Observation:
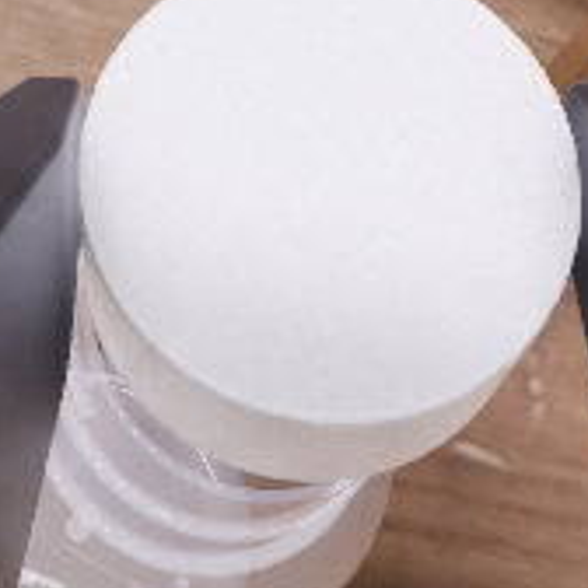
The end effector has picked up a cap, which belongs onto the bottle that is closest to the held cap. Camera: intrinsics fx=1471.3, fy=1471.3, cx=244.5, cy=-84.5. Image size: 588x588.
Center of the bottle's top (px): (259, 314)
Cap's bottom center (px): (307, 246)
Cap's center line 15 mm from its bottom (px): (327, 178)
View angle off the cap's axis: 19.7°
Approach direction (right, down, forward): [-0.29, 0.56, 0.77]
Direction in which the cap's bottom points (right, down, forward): [-0.06, 0.52, 0.85]
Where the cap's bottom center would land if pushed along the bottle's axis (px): (275, 284)
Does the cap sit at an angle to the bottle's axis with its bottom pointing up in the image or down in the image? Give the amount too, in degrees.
Up, 4.7°
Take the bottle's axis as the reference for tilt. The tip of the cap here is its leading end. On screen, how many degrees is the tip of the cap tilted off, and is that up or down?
4.7°, up
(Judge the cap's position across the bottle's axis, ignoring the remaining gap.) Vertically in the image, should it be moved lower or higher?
Lower
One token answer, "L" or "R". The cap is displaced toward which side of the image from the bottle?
R
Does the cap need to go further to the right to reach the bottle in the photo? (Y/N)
N
